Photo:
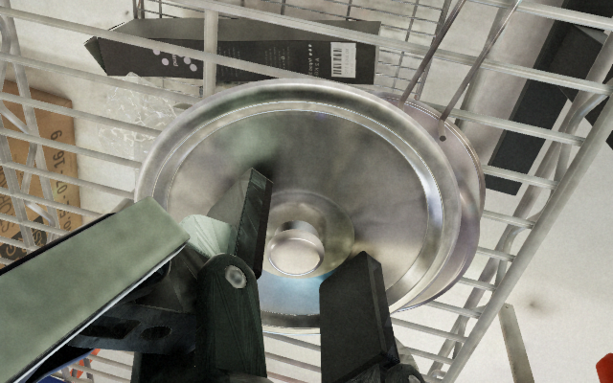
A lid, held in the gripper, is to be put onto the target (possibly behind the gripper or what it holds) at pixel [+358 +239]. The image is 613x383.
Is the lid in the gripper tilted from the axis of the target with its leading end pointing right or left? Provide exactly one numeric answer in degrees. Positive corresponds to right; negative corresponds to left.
-10

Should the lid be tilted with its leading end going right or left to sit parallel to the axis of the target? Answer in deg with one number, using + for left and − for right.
-10

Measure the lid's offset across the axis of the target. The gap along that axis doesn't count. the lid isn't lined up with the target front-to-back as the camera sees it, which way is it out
forward, toward the camera

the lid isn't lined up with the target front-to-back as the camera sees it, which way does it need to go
back, away from the camera

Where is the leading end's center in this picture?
(297, 228)

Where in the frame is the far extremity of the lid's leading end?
(280, 315)

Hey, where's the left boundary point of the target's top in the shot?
(253, 213)

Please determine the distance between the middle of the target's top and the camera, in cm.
16.8 cm

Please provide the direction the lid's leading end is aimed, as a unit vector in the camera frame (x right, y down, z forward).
[0.03, -0.57, 0.82]

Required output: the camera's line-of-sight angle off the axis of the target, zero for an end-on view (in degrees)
39

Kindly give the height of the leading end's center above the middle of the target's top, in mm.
25

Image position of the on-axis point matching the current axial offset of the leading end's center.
(351, 286)

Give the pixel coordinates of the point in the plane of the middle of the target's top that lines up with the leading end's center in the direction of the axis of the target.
(312, 186)
